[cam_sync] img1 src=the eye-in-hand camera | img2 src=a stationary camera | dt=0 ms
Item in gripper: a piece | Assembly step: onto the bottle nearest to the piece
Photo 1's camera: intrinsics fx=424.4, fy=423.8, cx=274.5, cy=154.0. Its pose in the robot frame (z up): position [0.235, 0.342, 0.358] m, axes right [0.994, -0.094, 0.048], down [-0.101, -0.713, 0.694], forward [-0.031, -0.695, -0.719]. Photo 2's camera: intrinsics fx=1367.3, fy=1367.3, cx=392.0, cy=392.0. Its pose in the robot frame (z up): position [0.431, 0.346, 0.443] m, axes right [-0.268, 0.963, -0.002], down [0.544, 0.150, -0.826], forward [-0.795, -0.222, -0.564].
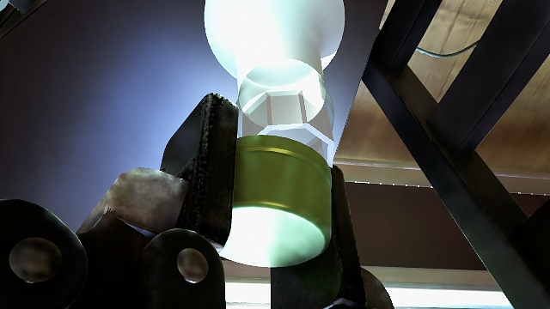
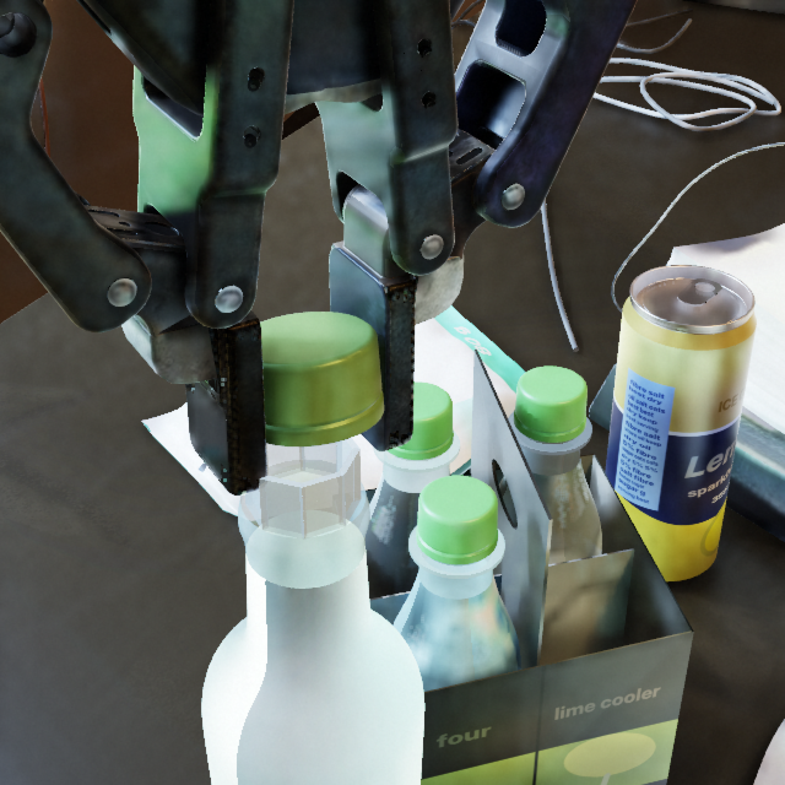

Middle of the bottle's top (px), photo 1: [288, 158]
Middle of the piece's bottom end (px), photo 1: [269, 175]
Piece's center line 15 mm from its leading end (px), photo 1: [262, 235]
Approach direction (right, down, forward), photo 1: [-0.05, -0.69, 0.72]
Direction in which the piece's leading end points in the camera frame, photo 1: [0.08, -0.78, 0.62]
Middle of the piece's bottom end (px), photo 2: [312, 414]
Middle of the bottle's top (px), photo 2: [301, 450]
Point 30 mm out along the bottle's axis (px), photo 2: [294, 315]
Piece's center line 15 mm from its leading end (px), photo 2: [304, 341]
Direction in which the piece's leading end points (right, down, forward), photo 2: [0.08, 0.91, 0.41]
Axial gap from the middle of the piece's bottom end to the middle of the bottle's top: 6 mm
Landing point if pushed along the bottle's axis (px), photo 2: [313, 437]
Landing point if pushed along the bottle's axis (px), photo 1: [268, 157]
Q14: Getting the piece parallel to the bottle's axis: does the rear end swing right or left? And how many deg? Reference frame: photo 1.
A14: Right, 8 degrees
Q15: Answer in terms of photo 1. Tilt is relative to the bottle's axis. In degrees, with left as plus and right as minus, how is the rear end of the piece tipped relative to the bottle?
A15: +8°
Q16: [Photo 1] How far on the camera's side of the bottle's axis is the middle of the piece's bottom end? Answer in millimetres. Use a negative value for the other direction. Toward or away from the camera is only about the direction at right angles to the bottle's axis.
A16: +1
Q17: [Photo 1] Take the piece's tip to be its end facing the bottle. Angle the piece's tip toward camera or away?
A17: away
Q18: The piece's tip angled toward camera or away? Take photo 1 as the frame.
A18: toward
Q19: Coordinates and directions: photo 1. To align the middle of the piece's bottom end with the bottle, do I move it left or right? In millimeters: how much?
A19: Right, 5 mm
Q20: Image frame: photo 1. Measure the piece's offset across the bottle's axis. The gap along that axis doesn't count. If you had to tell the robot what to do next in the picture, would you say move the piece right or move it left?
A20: I'd say move it right.
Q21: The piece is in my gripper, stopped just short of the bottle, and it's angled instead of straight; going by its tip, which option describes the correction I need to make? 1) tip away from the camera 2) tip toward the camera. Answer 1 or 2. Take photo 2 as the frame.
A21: 1
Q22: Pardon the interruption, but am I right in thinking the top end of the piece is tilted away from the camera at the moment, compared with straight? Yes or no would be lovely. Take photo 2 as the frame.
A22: Yes
